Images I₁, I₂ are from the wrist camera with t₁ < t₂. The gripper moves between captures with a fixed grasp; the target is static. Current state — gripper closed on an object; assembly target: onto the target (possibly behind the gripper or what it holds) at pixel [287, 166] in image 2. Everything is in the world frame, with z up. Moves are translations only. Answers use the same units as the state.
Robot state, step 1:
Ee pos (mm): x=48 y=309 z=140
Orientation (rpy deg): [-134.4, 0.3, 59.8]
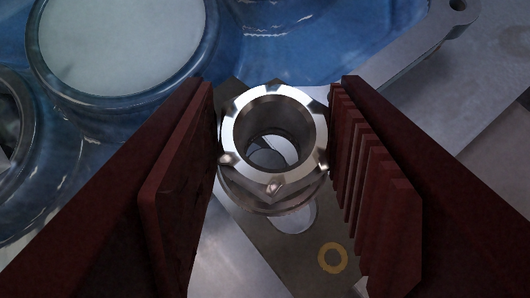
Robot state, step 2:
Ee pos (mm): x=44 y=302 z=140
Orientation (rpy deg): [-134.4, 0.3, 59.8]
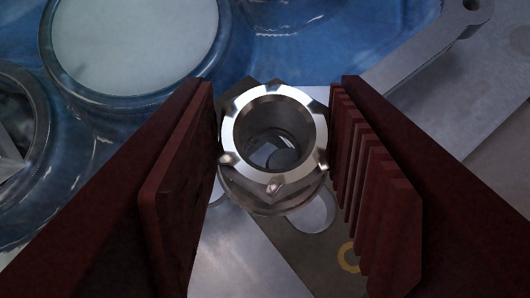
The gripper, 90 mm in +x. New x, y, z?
x=134 y=302 z=140
